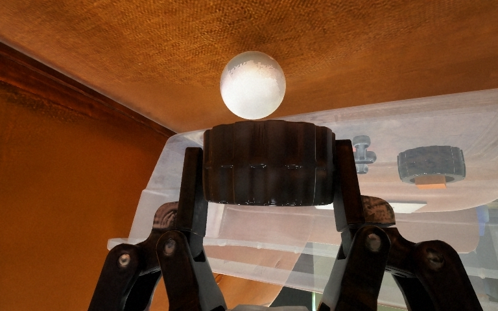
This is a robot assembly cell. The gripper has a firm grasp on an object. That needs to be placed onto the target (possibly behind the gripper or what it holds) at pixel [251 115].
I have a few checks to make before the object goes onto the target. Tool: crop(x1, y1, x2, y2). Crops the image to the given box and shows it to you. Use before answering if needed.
crop(150, 0, 340, 190)
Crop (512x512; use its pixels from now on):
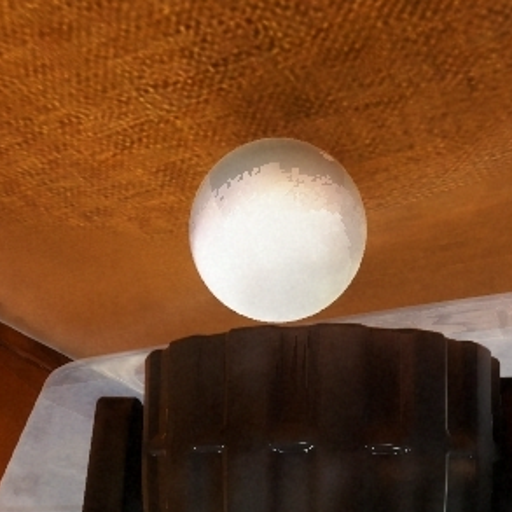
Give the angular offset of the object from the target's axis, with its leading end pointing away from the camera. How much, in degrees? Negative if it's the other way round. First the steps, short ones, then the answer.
If it were straight, the object would be seen about 68° from end-on
It's seen about 78° from end-on
Its tail end leans 78 - 68 = 10° away from the camera, so its leading end points toward the camera
Answer: -10
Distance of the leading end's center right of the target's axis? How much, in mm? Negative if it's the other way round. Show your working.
Leading end at [318, 366], target at [274, 311]
Gap along the axis ≈ 15.3 mm
Pushed straight on, it lands at [319, 289]
Its miss has a component of 44.9 px right
Scale that way ≈ 5.19 px/mm
Offset = 44.9 / 5.19 = 8.7 mm
Answer: +8.7
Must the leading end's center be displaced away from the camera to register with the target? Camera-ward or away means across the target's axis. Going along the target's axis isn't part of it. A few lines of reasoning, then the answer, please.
Leading end at [318, 366], target at [274, 311]
Gap along the axis ≈ 15.3 mm
Pushed straight on, it lands at [319, 289]
Its miss has a component of 22.4 px toward the camera
Scale that way ≈ 2.47 px/mm
Offset = 22.4 / 2.47 = 9.1 mm
Answer: yes
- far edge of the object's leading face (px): [312, 394]
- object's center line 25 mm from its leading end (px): [317, 507]
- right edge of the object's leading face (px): [491, 367]
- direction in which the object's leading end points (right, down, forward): [0.02, -0.99, 0.13]
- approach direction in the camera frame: [0.04, -0.95, 0.30]
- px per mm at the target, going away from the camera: 2.3
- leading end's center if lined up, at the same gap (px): [271, 383]
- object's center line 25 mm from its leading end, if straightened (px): [316, 504]
